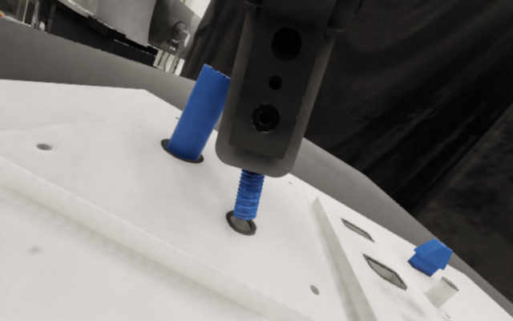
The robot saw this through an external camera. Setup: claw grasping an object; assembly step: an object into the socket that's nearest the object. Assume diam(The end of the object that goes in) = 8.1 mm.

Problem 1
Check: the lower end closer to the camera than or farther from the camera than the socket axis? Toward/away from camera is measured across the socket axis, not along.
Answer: Closer
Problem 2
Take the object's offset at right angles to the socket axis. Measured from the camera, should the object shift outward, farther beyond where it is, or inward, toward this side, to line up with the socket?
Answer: Outward
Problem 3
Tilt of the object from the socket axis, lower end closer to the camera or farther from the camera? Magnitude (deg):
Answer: Closer, 1°
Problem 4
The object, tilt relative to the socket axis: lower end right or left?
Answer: Right
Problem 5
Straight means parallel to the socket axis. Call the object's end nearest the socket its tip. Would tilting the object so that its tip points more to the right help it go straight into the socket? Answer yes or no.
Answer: no
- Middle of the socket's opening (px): [241, 222]
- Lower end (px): [244, 215]
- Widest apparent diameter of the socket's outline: 24 px
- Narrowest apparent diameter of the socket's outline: 13 px
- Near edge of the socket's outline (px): [237, 228]
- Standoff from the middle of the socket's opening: 5 mm
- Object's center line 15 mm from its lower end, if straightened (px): [266, 180]
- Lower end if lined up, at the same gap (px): [247, 212]
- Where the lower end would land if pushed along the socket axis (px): [237, 225]
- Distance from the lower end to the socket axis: 3 mm
